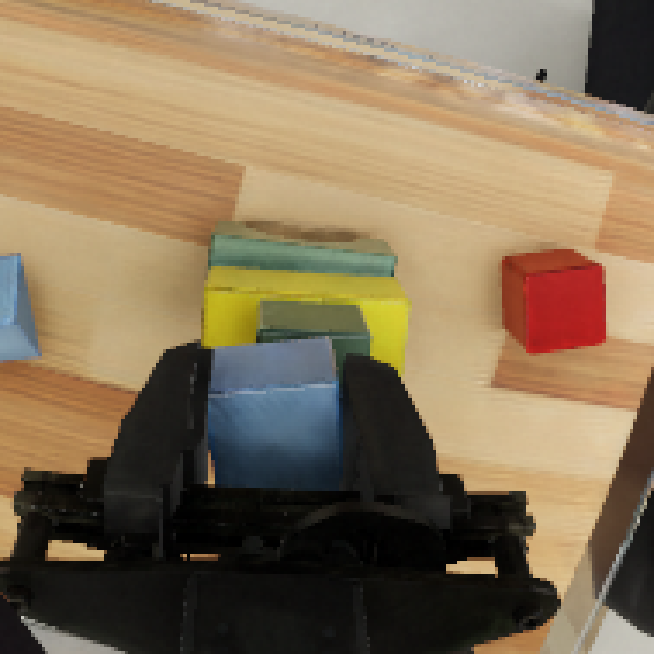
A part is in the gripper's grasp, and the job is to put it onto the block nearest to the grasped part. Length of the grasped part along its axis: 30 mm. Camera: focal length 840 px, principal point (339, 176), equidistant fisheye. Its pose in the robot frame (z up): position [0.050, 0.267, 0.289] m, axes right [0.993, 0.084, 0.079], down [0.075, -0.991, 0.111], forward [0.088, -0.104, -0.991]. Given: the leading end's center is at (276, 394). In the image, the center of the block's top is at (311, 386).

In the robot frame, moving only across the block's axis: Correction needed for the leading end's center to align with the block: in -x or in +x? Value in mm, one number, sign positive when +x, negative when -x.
9
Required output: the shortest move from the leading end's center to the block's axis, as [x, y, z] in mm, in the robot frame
[9.0, 0.8, 0.0]
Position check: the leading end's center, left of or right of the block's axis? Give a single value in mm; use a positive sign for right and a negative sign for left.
-9
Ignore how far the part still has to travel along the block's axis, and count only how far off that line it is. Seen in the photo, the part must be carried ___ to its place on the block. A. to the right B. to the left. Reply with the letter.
A
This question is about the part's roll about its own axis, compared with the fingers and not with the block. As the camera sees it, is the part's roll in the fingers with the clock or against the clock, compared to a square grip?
against the clock
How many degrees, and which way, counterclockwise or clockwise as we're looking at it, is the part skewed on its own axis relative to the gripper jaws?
9 degrees counterclockwise
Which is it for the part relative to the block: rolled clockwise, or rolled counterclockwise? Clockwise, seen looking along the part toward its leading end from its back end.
Counterclockwise
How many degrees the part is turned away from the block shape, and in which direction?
9° counterclockwise
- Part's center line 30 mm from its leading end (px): (277, 447)
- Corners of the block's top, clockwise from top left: (256, 327), (373, 334), (363, 440), (250, 435)
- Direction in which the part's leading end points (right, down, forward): [-0.08, -0.13, 0.99]
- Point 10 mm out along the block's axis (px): (313, 400)
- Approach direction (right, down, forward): [-0.08, -0.11, 0.99]
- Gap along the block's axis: 6 mm
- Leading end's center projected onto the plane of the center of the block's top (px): (275, 386)
